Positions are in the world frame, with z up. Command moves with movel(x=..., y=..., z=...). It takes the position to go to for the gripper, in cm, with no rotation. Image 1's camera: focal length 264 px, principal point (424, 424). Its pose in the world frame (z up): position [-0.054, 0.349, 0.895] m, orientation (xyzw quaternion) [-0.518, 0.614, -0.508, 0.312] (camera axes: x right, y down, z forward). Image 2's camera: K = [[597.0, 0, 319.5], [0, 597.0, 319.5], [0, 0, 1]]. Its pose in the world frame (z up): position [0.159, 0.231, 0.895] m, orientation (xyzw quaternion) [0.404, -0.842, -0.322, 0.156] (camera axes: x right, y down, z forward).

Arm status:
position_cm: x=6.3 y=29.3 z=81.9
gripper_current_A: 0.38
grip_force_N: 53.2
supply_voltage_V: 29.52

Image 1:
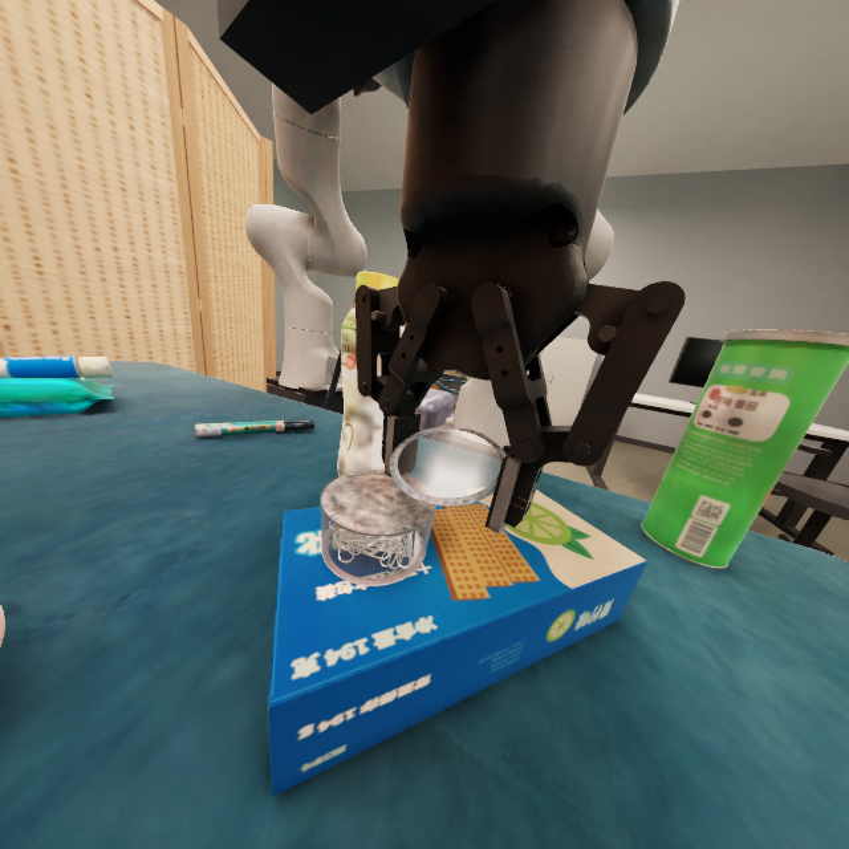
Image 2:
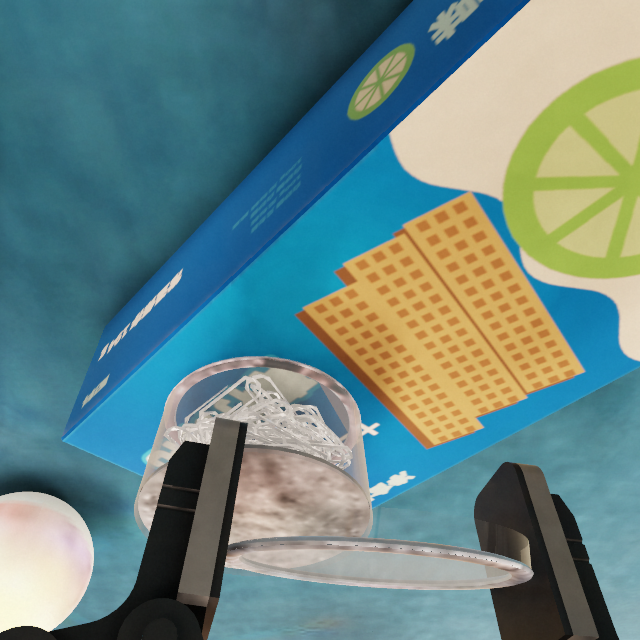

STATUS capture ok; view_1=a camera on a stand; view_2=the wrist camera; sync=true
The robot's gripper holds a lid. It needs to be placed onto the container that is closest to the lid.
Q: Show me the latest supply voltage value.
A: 29.52 V
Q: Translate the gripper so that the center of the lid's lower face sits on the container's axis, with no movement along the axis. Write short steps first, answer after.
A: Now at x=6.3 y=29.3 z=81.9
Move by x=0.0 y=3.4 z=0.0
x: 6.3 + 0.0 = 6.3
y: 29.3 + 3.4 = 32.7
z: 81.9 + 0.0 = 81.9
Answer: movel(x=6.3, y=32.7, z=81.9)
